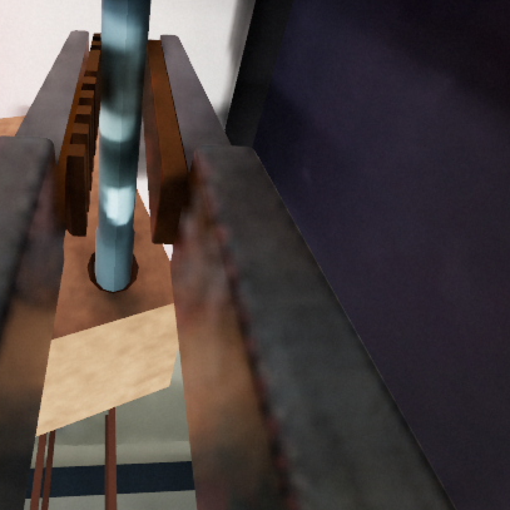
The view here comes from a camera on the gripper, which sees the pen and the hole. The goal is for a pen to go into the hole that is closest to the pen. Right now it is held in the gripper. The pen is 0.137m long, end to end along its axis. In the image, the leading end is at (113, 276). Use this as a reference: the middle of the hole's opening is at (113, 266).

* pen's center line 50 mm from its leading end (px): (119, 142)
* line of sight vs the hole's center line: 34 degrees
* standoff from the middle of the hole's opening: 1.9 mm
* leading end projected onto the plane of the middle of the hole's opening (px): (112, 280)
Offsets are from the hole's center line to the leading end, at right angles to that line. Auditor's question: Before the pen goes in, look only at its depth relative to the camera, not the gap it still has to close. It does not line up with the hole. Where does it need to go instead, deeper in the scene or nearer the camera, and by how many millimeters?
Deeper in the scene, 4.3 mm
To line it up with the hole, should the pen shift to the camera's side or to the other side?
the other side
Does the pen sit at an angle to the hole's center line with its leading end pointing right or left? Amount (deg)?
0 degrees
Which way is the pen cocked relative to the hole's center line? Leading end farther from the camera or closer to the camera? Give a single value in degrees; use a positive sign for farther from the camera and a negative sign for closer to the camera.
-1
